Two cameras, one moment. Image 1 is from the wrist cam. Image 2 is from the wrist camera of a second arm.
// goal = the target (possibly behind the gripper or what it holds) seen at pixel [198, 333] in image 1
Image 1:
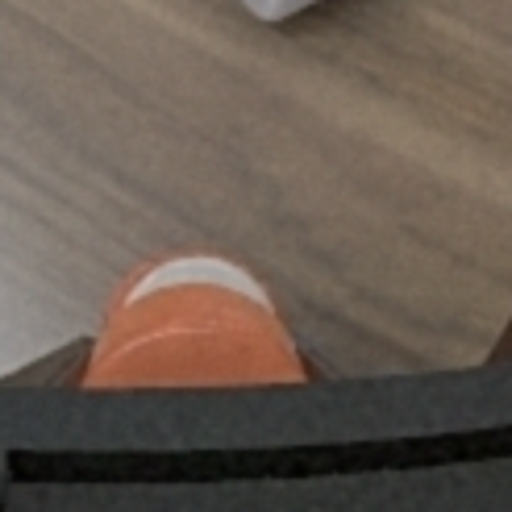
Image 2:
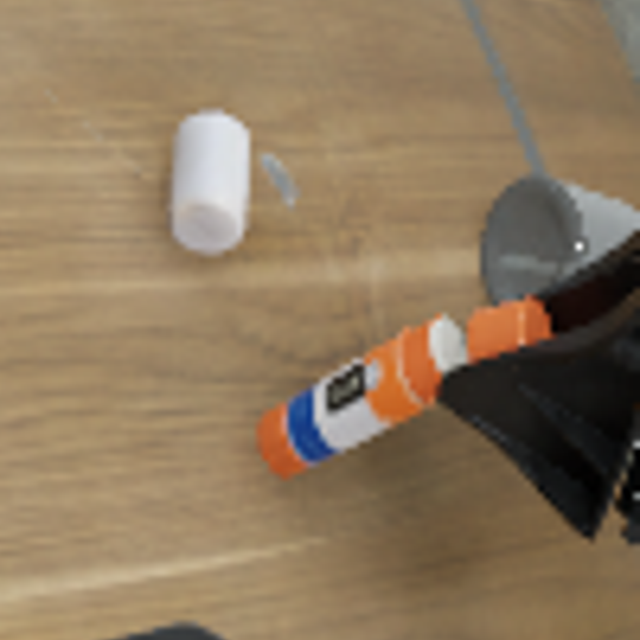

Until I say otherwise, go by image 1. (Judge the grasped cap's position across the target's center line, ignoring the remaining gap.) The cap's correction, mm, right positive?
1 mm
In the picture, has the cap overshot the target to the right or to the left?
It has overshot to the left.
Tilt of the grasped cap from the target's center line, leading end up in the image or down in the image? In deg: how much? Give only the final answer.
up, 13.0°
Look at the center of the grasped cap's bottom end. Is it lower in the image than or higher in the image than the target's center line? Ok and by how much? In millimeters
lower, 7 mm
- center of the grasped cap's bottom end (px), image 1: (194, 381)
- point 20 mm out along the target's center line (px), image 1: (210, 329)
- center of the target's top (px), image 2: (452, 348)
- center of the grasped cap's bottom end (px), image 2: (484, 352)
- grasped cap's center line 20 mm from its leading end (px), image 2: (529, 341)
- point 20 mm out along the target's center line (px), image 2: (492, 324)
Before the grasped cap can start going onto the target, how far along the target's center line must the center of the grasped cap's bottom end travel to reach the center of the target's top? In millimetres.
Unclear from this far: about 5 to 23 mm. A closer look would help.
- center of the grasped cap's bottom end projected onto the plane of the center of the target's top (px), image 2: (460, 366)
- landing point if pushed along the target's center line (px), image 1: (189, 379)
